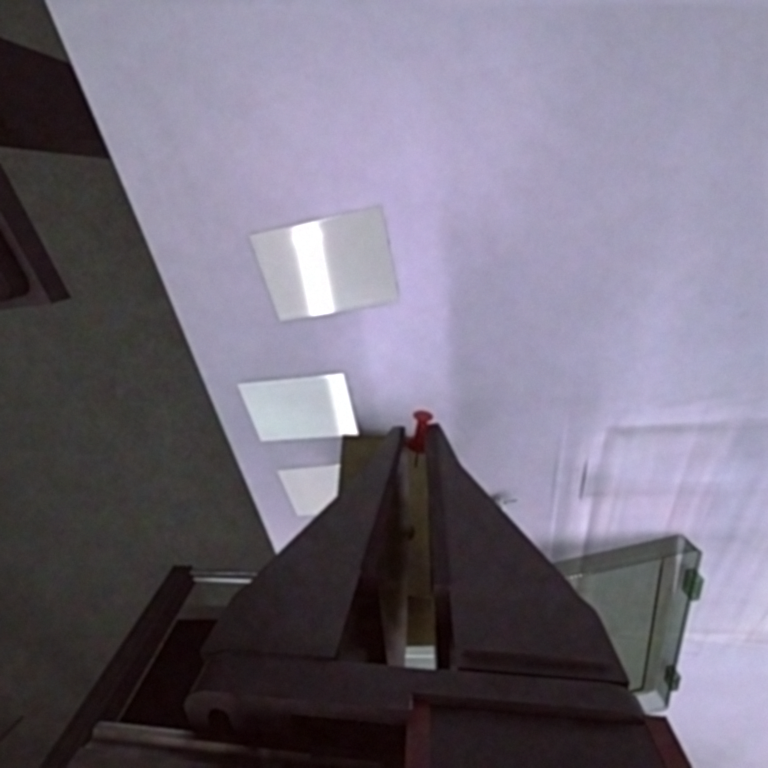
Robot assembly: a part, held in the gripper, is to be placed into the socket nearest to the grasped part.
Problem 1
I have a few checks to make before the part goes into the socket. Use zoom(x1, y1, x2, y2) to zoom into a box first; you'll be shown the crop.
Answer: zoom(280, 350, 530, 600)
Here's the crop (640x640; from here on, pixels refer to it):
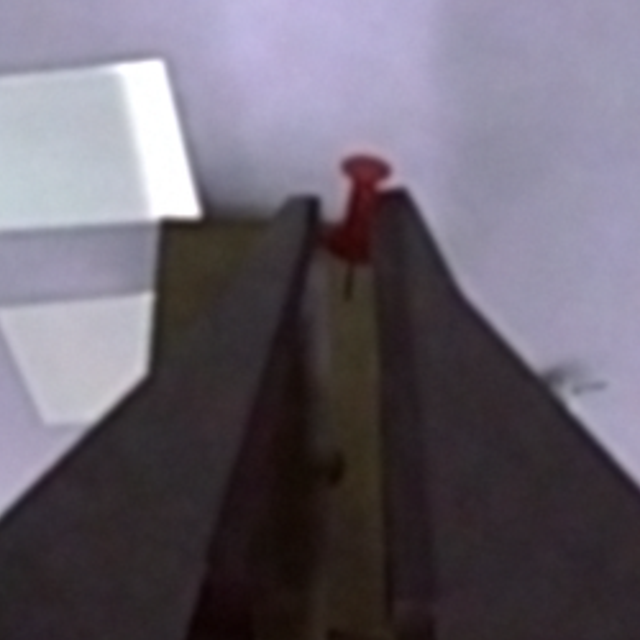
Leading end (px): x=346, y=304
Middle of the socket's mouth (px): x=310, y=462
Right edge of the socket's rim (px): x=345, y=468
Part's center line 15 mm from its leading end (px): x=359, y=212
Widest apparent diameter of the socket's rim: 72 px
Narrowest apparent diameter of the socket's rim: 58 px
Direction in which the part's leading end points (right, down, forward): [-0.08, 0.91, 0.40]
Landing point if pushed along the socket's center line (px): x=322, y=473
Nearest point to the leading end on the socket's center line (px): x=333, y=294
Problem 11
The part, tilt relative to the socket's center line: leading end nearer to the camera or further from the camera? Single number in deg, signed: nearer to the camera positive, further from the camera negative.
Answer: 5
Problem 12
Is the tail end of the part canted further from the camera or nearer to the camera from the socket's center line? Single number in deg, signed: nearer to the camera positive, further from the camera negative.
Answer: -5
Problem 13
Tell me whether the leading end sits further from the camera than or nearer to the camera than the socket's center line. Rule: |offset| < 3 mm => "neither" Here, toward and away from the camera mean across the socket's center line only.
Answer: neither
